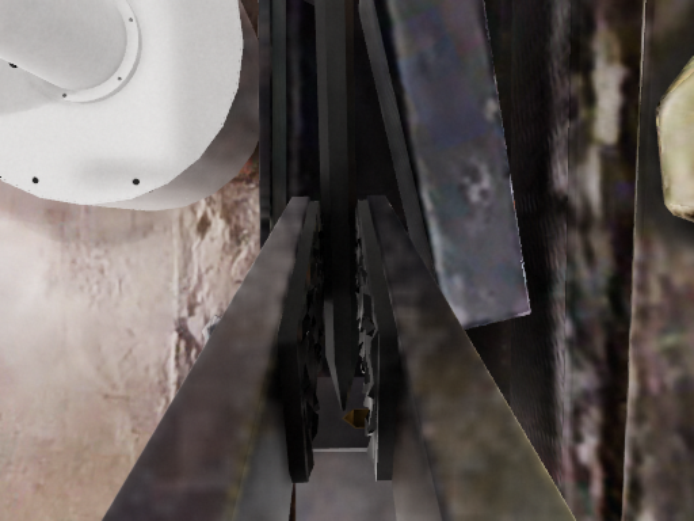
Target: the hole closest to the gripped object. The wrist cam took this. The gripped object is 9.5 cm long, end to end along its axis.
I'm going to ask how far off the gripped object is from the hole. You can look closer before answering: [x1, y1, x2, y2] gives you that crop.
[270, 300, 460, 490]
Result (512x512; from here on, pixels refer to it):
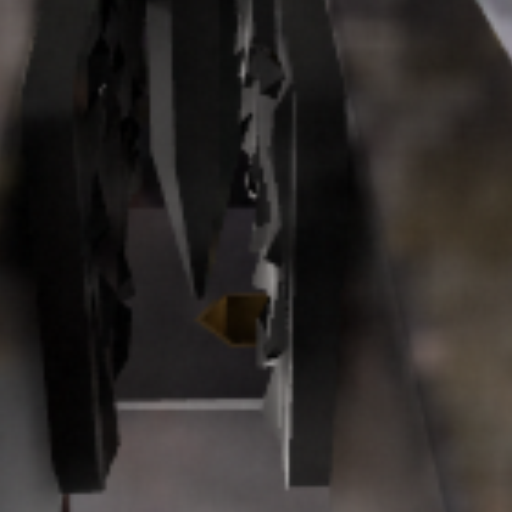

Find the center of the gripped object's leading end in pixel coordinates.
(199, 297)

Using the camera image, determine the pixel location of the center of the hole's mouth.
(257, 318)

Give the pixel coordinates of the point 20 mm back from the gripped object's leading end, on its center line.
(194, 83)

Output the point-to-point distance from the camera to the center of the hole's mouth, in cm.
10.8 cm

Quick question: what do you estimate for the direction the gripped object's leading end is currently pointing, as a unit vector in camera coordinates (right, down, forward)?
[0.02, 0.98, 0.18]

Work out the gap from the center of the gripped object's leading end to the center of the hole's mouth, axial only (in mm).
3.3 mm

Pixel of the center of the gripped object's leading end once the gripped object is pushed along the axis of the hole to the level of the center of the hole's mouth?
(198, 332)

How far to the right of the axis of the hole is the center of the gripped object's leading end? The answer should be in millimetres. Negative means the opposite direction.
-5.3

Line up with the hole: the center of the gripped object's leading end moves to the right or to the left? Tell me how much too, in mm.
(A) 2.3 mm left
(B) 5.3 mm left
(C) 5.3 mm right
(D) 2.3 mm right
C

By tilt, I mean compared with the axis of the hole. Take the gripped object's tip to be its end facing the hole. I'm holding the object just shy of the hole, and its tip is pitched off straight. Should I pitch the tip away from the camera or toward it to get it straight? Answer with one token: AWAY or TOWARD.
TOWARD

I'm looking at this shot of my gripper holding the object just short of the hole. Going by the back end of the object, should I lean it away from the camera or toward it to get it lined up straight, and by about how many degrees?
Away from the camera, 6°

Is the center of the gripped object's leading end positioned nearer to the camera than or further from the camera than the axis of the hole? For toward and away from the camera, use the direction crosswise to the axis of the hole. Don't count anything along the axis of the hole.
nearer

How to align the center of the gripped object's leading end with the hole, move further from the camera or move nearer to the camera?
further

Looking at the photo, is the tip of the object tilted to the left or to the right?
To the right.

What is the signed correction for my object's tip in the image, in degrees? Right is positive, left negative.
-2°
